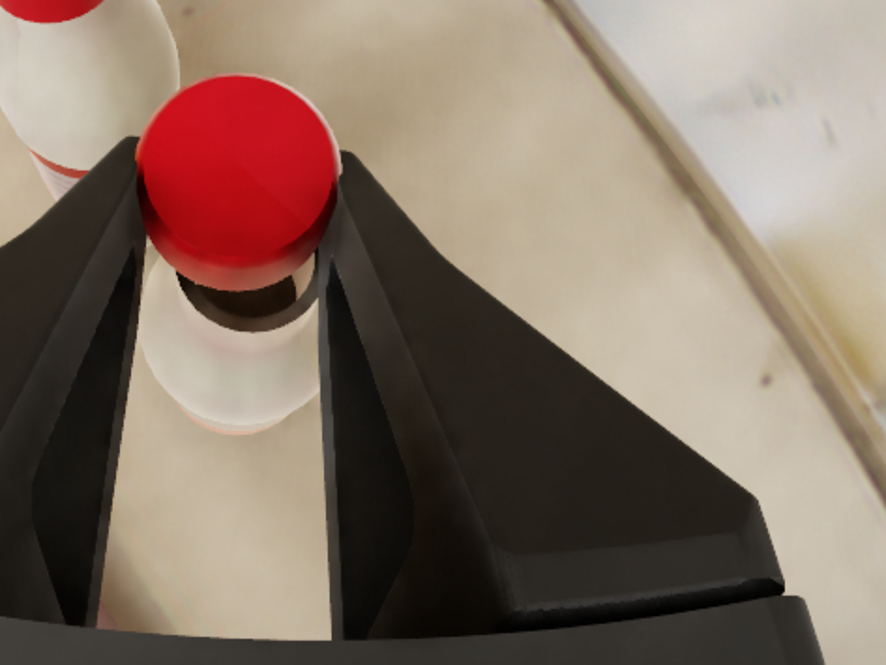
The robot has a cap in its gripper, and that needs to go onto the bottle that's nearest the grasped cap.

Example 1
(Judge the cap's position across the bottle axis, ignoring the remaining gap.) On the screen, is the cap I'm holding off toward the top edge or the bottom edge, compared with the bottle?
top
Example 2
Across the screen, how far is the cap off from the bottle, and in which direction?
2.4 mm to the left
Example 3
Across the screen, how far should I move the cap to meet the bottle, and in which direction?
2.4 mm to the right
